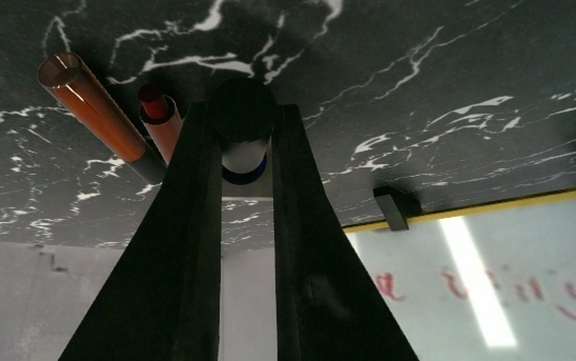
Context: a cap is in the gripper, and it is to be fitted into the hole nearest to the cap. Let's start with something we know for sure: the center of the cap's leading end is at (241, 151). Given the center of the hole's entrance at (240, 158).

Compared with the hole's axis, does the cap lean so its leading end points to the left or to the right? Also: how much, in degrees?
right, 1 deg
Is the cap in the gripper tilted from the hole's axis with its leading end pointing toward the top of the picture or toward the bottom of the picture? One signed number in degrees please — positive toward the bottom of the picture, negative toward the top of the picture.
+3
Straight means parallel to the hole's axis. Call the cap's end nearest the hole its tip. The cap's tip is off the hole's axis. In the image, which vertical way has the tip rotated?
Down
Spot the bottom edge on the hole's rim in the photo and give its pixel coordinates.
(240, 181)
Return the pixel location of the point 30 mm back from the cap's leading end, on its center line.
(242, 122)
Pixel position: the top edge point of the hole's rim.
(240, 136)
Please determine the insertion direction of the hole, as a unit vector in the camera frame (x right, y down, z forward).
[0.00, 0.24, 0.97]
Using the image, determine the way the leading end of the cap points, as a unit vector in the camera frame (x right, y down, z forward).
[0.01, 0.29, 0.96]
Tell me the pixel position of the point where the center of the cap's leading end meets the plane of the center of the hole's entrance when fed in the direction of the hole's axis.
(240, 158)
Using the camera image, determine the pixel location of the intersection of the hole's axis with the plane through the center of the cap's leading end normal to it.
(241, 150)
